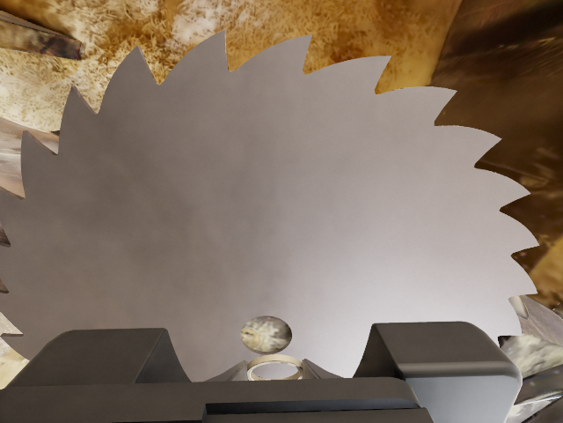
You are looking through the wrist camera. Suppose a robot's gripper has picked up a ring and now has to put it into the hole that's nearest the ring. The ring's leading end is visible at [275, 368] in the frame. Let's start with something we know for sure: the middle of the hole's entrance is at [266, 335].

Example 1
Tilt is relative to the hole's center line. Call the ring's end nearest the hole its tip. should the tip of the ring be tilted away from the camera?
yes
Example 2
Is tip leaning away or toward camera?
toward
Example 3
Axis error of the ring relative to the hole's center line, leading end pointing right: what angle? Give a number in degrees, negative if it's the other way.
-1
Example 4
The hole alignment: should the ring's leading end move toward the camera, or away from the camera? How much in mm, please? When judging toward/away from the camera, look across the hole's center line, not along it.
Toward, 2 mm
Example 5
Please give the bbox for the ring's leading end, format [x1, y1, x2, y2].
[246, 354, 303, 380]
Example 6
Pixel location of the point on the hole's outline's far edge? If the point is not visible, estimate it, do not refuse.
[266, 354]
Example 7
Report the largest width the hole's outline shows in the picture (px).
52 px
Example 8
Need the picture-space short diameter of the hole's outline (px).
39 px
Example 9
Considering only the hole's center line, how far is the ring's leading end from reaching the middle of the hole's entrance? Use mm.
19 mm
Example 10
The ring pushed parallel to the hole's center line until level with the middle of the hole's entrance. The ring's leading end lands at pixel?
[275, 339]
